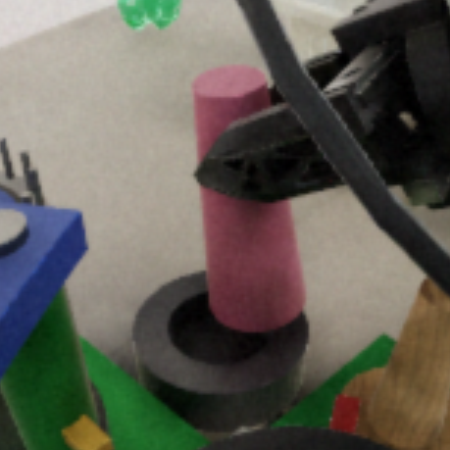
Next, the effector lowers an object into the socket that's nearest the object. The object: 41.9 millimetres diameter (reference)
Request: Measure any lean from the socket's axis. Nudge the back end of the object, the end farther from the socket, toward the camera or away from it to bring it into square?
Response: Away from it
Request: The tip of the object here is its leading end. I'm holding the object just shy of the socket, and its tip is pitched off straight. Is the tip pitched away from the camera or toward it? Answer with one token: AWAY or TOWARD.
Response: AWAY
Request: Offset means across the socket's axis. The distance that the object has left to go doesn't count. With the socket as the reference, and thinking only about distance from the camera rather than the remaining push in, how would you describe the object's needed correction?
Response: Closer to the camera
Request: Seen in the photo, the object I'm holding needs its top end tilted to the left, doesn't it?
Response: No
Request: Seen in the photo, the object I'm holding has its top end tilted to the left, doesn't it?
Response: Yes
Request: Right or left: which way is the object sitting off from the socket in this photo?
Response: right
